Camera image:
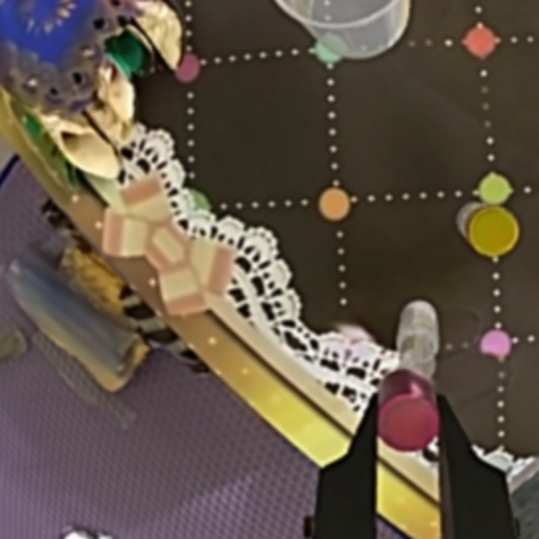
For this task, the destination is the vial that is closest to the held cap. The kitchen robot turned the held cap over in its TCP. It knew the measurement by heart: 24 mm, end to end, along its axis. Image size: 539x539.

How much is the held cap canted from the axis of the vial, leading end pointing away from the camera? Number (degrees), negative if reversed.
1
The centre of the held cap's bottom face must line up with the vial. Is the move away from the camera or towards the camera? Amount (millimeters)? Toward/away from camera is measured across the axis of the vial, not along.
Towards, 0.7 mm
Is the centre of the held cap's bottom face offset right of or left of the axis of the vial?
Left
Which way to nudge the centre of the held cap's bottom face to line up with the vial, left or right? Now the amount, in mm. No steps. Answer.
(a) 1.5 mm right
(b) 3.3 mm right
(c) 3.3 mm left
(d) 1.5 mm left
b
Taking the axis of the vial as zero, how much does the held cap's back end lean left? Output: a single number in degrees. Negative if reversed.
-4
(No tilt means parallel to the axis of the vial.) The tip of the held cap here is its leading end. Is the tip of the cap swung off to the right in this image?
No.
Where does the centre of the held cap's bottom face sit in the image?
(404, 395)
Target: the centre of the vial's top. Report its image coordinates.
(416, 365)
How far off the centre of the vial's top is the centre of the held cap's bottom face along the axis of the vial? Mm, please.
29.6 mm
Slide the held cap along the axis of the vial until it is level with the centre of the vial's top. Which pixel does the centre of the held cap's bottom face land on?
(407, 366)
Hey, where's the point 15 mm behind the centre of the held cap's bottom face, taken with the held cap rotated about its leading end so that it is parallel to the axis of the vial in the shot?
(402, 413)
